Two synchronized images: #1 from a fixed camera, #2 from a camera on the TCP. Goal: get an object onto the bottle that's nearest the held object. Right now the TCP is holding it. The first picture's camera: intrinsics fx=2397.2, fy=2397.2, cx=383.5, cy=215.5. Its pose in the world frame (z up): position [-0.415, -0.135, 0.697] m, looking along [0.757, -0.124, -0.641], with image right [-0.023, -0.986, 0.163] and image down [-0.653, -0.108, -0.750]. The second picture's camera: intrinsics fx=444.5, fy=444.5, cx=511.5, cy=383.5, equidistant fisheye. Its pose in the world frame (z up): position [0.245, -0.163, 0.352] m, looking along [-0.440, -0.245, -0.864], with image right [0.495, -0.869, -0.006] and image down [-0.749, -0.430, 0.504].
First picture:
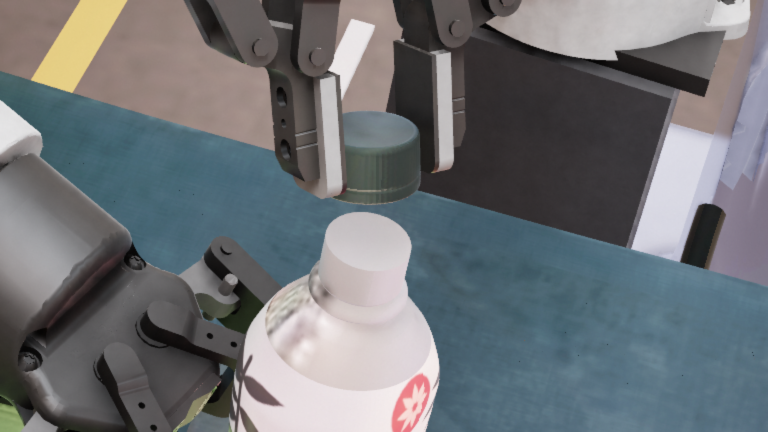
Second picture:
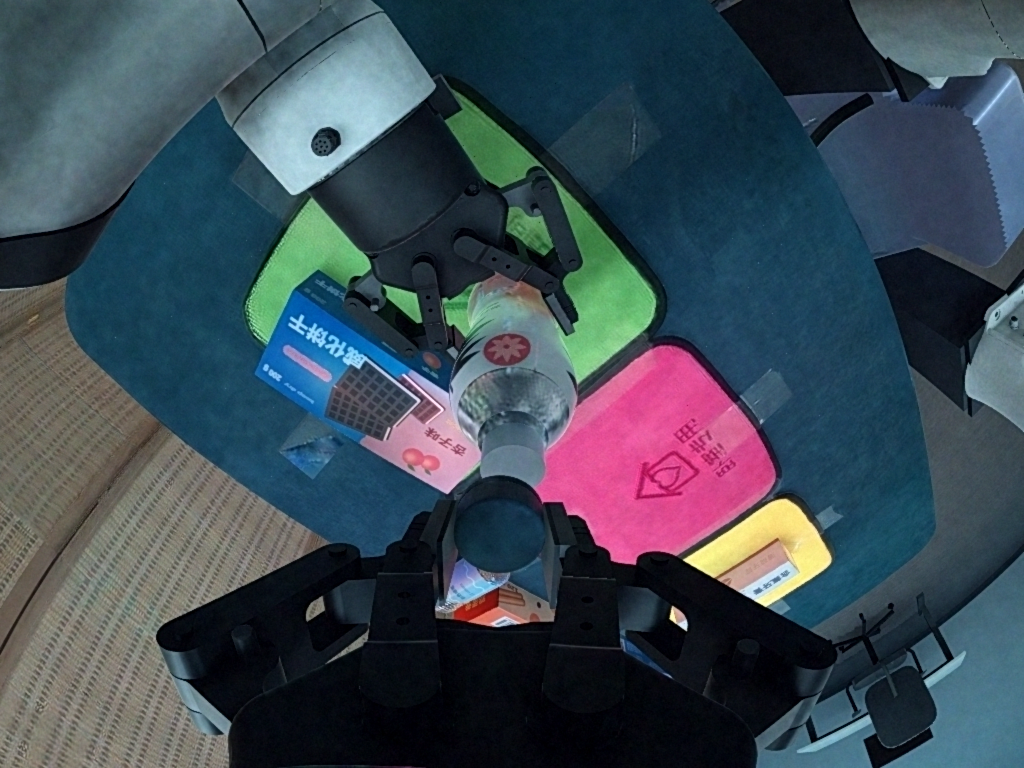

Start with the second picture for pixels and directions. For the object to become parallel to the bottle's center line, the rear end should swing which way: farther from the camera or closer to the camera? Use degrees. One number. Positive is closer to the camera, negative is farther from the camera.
-17
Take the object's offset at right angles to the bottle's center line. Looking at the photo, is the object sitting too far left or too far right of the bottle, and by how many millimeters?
Too far left, 4.5 mm
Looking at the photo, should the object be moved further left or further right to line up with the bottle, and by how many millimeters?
Further right, 4.5 mm
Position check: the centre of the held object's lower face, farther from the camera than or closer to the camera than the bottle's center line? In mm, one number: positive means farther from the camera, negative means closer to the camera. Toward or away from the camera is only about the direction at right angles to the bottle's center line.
-0.6
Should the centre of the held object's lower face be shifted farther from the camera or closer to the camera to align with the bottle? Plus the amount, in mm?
Farther, 0.6 mm
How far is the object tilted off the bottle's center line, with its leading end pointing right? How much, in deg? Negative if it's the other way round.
0
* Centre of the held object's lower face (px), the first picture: (367, 182)
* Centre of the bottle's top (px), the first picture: (368, 240)
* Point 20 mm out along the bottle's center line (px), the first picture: (379, 191)
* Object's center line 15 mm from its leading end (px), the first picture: (368, 137)
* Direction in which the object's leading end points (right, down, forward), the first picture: [-0.02, 0.90, 0.44]
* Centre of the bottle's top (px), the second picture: (512, 470)
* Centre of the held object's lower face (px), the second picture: (500, 513)
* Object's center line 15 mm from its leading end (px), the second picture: (499, 535)
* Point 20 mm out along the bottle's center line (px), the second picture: (512, 506)
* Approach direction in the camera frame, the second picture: [0.01, -0.50, 0.86]
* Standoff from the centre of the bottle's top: 24.4 mm
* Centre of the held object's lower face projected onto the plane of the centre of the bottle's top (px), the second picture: (501, 469)
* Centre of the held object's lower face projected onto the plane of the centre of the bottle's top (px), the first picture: (355, 242)
